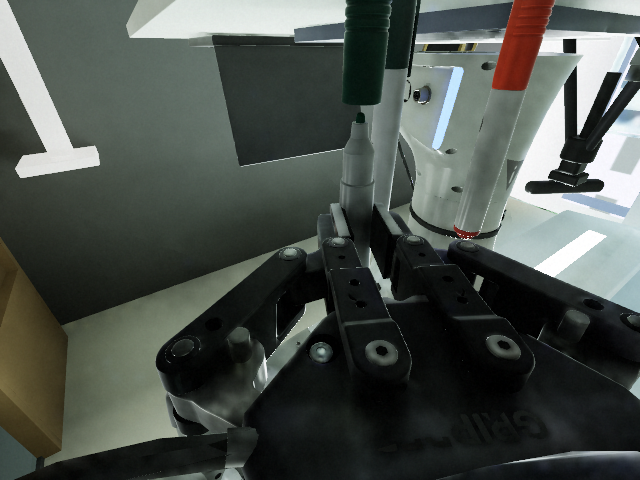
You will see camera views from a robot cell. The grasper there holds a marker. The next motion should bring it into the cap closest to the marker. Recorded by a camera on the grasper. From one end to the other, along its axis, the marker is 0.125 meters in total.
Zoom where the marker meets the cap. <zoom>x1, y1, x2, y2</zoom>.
<zoom>300, 80, 400, 180</zoom>
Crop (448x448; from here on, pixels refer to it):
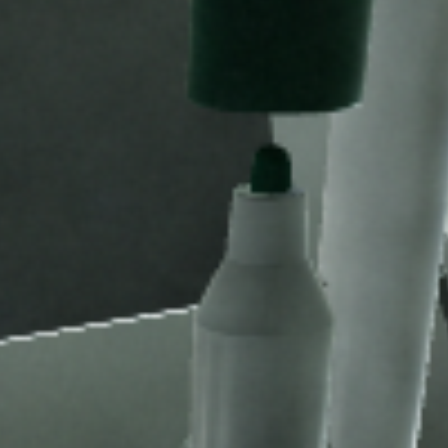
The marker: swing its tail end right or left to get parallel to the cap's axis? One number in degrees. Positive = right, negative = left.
-1
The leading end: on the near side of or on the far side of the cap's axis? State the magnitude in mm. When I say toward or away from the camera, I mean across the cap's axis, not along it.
Can't tell exactly from this view: somewhere between 2.0 mm to the near side and 9.0 mm to the far side. A closer look or another angle would help.
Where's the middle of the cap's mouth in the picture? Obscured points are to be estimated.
[274, 99]
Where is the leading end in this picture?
[272, 145]
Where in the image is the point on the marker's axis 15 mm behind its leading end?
[265, 306]
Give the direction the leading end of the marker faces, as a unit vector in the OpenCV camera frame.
[-0.02, -0.84, -0.53]
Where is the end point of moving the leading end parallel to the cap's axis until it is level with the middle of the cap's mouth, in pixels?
[275, 95]
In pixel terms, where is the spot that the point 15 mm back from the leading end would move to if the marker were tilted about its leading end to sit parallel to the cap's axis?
[263, 306]
